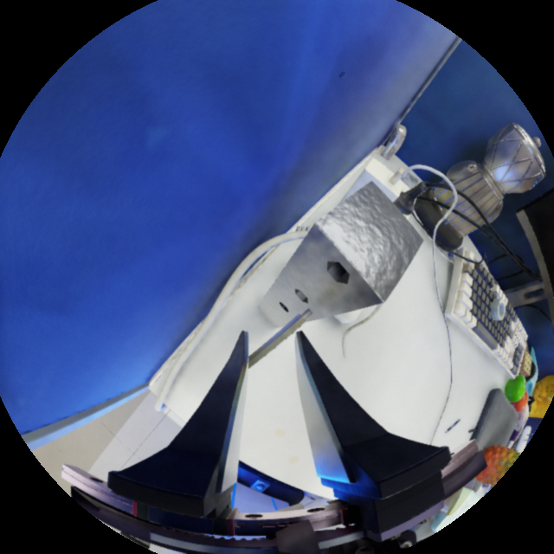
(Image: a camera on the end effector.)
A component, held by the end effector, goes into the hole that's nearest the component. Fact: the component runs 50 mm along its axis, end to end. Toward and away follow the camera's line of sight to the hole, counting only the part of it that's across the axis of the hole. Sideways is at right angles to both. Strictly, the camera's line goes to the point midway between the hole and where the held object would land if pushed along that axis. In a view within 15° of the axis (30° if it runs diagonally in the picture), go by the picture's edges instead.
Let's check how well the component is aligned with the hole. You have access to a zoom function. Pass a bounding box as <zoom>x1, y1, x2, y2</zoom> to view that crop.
<zoom>260, 250, 360, 350</zoom>
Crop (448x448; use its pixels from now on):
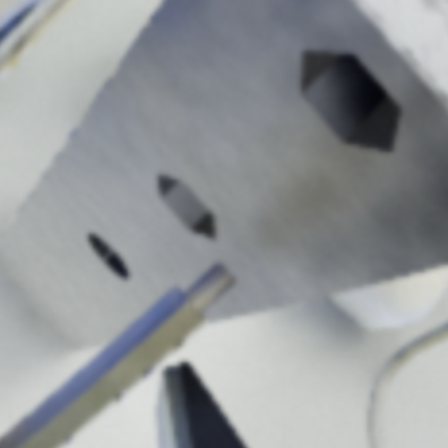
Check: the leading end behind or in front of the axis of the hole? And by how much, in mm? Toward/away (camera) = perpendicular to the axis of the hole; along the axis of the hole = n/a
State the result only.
1.9 mm in front
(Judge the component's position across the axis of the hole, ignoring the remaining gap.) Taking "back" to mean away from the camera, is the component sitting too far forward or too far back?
too far forward
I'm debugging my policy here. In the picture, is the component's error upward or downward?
Downward
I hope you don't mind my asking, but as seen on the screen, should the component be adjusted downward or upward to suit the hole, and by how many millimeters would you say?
Upward, 8.0 mm
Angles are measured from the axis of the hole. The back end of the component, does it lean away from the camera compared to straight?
Yes
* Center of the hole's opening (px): (186, 207)
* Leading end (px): (228, 271)
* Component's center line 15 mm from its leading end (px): (120, 366)
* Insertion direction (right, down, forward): [0.72, -0.61, 0.32]
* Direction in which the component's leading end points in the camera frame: [0.74, -0.67, 0.01]
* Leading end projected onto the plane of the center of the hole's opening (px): (242, 256)
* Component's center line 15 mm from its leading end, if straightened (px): (126, 370)
